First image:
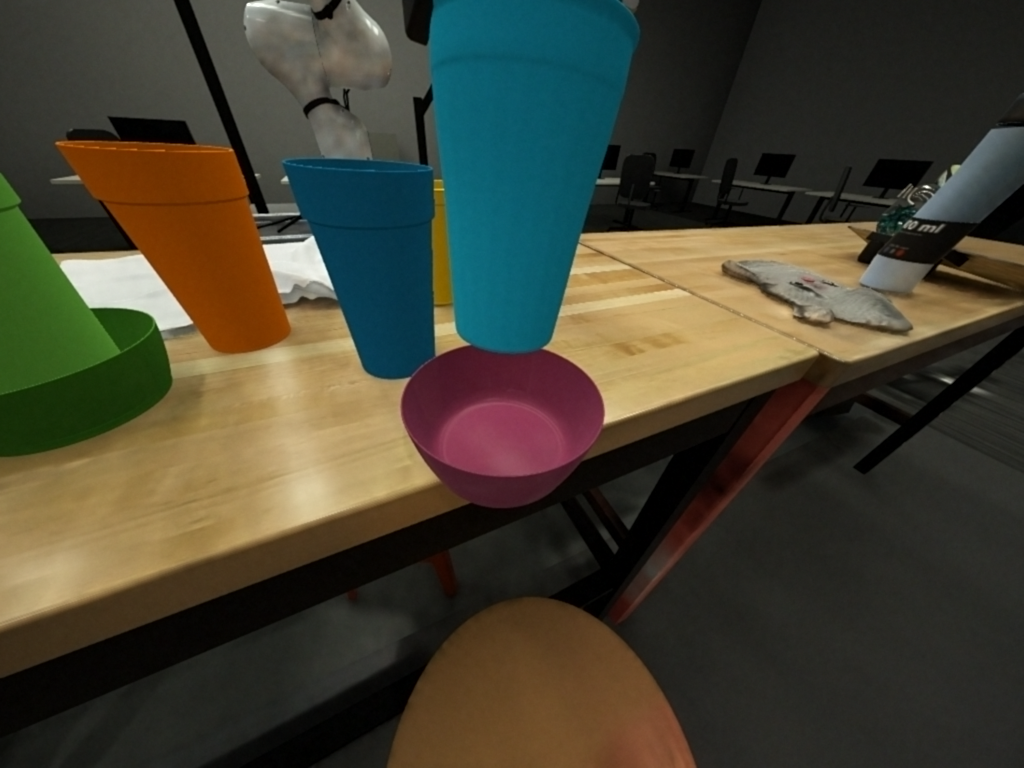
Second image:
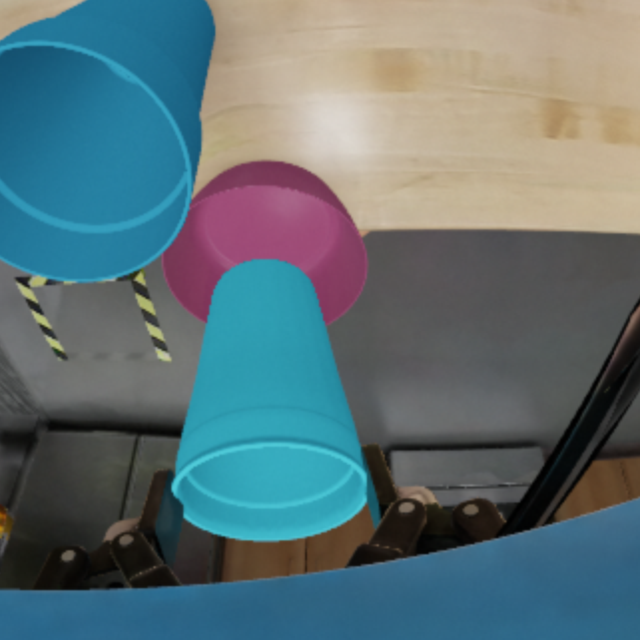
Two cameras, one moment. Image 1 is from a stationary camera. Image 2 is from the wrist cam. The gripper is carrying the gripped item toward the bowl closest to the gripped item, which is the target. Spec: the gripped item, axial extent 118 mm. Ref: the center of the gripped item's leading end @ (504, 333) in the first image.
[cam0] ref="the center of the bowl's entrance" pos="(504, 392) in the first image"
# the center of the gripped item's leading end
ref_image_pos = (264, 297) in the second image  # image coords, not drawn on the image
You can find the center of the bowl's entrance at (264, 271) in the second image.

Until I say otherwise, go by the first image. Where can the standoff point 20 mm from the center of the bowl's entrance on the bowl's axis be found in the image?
(506, 365)

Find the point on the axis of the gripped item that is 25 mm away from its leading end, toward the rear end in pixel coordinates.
(508, 289)

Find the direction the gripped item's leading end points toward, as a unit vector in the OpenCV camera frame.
[-0.10, 0.84, 0.53]

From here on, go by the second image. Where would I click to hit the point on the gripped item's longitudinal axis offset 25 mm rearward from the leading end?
(265, 330)

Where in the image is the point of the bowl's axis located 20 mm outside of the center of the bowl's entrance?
(262, 295)

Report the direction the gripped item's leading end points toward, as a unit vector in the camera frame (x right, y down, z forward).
[-0.01, -0.70, 0.71]

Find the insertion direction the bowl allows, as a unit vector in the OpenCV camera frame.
[0.06, -0.76, 0.65]

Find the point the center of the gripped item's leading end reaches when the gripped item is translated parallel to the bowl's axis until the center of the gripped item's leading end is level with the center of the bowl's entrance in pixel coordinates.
(267, 256)

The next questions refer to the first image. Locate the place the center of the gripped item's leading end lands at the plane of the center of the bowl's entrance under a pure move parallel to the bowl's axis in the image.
(501, 381)

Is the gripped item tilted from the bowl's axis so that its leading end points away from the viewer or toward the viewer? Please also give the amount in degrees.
6 deg toward

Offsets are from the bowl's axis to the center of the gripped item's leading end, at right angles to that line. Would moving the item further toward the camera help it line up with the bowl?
Yes

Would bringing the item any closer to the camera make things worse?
No

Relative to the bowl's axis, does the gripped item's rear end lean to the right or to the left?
right

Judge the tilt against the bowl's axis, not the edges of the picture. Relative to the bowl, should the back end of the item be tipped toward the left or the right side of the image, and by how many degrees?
Toward the left side, 2 degrees

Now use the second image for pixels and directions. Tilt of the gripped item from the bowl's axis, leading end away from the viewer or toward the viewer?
away

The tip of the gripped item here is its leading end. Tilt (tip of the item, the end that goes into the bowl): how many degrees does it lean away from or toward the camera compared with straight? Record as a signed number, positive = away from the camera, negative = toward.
5°
